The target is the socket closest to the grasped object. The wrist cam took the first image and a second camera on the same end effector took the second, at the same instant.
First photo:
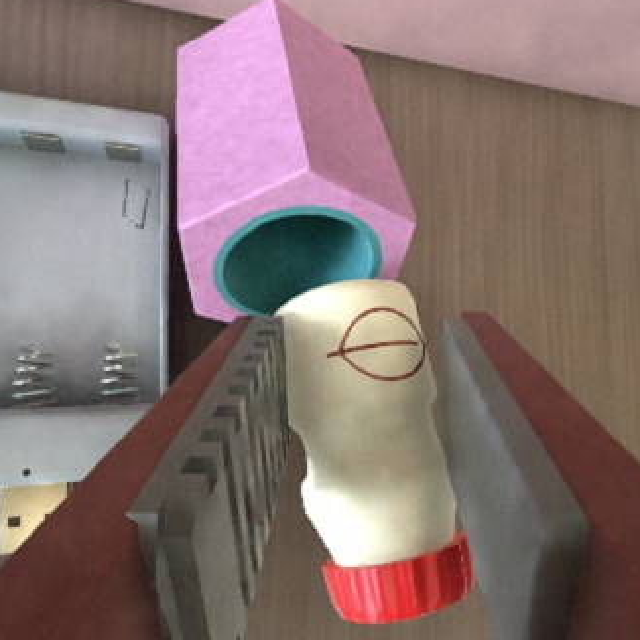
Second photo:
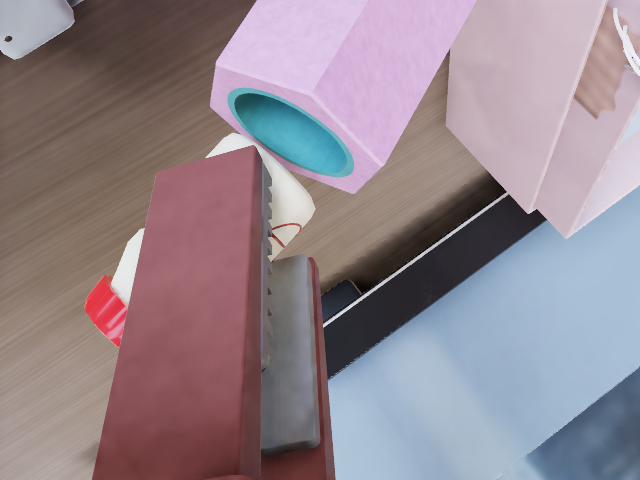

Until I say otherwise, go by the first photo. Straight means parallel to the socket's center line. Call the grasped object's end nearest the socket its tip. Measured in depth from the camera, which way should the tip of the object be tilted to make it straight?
Away from the camera

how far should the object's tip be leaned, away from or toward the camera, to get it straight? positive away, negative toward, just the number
+17°

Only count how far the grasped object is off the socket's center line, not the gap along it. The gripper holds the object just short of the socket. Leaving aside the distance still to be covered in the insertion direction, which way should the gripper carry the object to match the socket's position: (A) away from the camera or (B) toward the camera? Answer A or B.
B

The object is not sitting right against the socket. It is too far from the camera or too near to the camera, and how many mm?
Too far from the camera, by 3.6 mm.

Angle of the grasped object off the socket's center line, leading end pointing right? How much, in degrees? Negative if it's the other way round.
-1

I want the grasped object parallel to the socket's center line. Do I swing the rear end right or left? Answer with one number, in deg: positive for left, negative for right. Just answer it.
1

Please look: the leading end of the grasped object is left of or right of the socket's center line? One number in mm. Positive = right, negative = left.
5.4

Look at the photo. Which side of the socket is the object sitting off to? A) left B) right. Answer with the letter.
B

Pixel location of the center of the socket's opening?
[299, 272]

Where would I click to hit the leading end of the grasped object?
[339, 302]

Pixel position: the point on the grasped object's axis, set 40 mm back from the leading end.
[397, 564]

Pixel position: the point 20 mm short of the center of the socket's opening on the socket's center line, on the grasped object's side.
[318, 382]

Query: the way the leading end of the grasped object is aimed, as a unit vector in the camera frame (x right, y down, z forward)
[-0.21, -0.95, 0.25]

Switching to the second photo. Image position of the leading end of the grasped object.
[277, 168]

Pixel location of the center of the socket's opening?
[290, 135]

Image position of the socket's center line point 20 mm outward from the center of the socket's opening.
[236, 222]

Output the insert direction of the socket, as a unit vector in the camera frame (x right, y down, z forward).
[0.48, -0.84, 0.26]

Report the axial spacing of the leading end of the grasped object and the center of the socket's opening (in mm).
4.9 mm

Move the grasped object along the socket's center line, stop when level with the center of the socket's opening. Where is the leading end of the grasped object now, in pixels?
[289, 148]

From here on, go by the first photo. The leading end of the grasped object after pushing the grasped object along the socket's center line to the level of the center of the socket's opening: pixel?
[334, 279]

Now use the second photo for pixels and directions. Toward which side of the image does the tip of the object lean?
Right
